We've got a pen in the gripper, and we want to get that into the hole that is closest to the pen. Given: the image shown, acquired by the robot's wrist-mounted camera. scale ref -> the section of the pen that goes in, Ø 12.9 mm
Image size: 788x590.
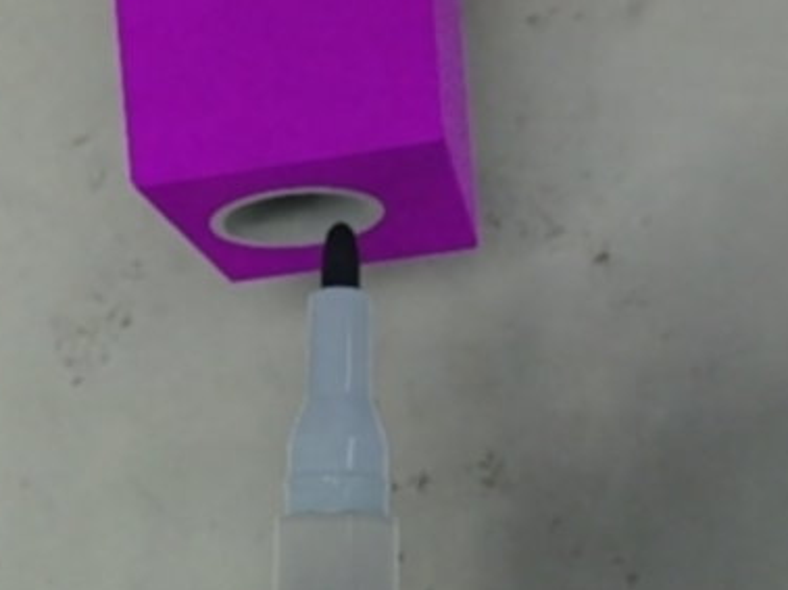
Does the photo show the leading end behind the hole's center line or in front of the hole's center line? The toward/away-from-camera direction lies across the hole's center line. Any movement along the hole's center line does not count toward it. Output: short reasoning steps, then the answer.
Leading end at (341, 222), hole at (297, 219)
Gap along the axis ≈ 1.9 mm
Pushed straight in, it lands at (339, 204)
Its miss has a component of 10.9 px toward the viewer
Scale that way ≈ 3.11 px/mm
Offset = 10.9 / 3.11 = 3.5 mm
Answer: In front
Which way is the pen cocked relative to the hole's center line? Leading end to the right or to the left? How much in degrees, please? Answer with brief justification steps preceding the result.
Leading end at (341, 222)
30 mm back along its center line: (336, 508)
If it were straight, that would be at (364, 507)
The difference has a component of 27.9 px to the left
At about 9.43 px/mm, that's 27.9 / 9.43 = 3.0 mm
Its rear end leans asin(3.0 / 30) = 6° that way, so its leading end points to the right
Answer: 6° right
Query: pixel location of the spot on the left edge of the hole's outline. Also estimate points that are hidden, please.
(223, 225)
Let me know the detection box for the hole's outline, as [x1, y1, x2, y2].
[222, 192, 371, 242]
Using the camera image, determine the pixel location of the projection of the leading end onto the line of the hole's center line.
(298, 237)
